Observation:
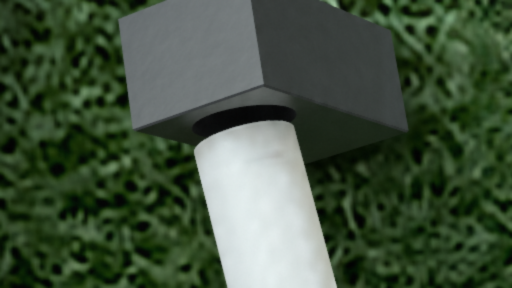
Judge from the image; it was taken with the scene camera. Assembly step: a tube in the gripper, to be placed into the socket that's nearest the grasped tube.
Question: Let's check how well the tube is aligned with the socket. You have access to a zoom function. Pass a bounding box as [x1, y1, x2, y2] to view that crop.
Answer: [170, 70, 380, 280]
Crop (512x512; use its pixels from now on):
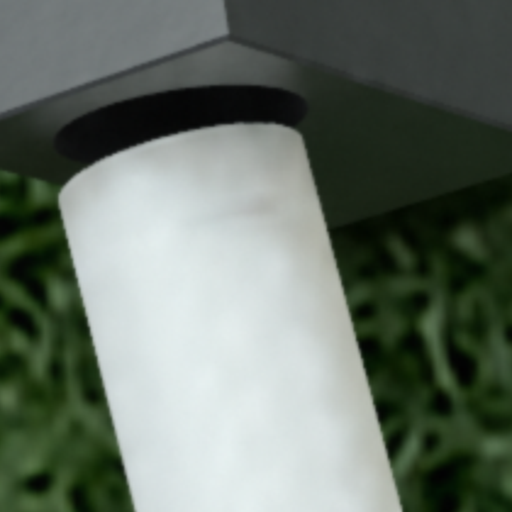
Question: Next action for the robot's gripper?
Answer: Swing the tube's tail end 6° left, pivoting on its leading end. Move the tube 1 mm right and 3 mm to the near side. Then slide it straight in.
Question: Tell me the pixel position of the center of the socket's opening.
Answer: (180, 126)
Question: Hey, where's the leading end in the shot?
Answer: (179, 167)
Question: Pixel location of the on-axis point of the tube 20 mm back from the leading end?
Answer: (221, 328)
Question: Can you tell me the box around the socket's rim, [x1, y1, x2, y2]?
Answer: [52, 84, 307, 166]
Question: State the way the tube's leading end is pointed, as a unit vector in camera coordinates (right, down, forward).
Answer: [-0.24, -0.93, 0.26]
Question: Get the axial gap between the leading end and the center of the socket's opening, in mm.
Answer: 4 mm
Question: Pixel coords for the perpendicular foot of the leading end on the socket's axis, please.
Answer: (185, 160)
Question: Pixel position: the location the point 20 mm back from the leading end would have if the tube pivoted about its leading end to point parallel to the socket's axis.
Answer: (204, 332)
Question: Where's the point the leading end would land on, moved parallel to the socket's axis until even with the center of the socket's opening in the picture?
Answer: (174, 133)
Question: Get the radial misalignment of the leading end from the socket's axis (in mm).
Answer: 3 mm
